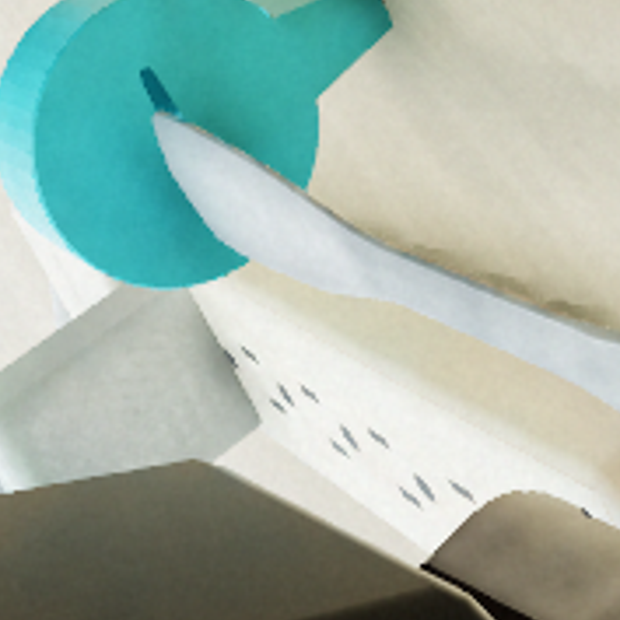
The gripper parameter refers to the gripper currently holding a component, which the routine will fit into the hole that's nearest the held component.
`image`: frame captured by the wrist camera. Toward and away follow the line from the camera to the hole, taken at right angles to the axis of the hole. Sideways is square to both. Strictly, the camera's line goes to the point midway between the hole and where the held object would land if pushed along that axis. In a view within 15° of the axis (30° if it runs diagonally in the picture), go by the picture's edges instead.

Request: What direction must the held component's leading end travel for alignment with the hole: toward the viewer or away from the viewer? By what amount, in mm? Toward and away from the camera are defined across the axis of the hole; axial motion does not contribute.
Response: away, 0.3 mm
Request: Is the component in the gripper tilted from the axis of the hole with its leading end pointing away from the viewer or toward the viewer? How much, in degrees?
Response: toward, 4 degrees
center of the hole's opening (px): (181, 136)
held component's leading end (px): (175, 168)
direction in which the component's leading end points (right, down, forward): [-0.51, -0.03, 0.86]
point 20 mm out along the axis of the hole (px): (233, 154)
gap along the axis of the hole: 3.0 mm
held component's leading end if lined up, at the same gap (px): (189, 138)
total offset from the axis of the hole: 4.6 mm
